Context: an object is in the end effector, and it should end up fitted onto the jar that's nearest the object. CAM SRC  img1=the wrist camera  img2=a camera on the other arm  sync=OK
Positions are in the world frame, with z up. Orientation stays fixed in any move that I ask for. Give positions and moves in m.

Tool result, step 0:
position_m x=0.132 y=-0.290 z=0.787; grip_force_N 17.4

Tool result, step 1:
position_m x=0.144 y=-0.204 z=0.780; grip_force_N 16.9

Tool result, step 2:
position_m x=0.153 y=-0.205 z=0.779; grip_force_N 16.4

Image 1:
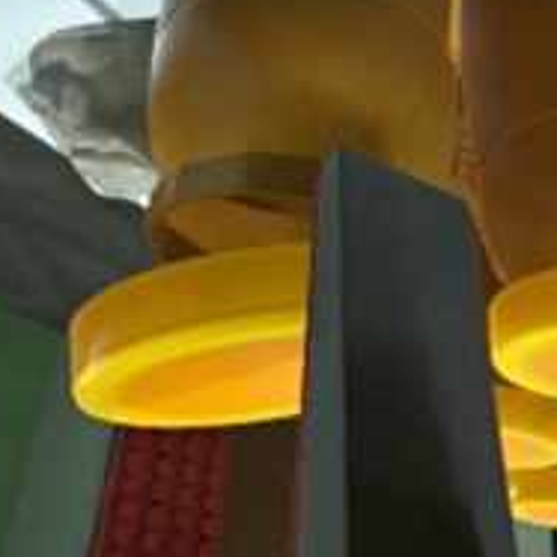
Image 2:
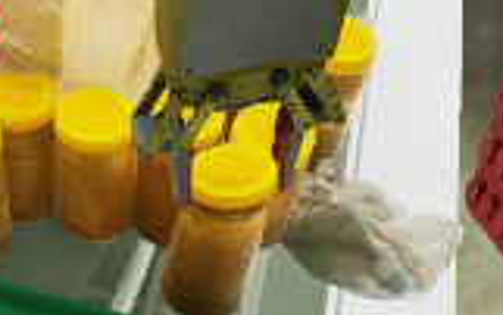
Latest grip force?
16.4 N

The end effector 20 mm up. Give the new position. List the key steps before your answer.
Now at x=0.153 y=-0.205 z=0.779
Move by x=0.000 y=0.000 z=0.020
x: 0.153 + 0.000 = 0.153
y: -0.205 + 0.000 = -0.205
z: 0.779 + 0.020 = 0.799
Answer: x=0.153 y=-0.205 z=0.799
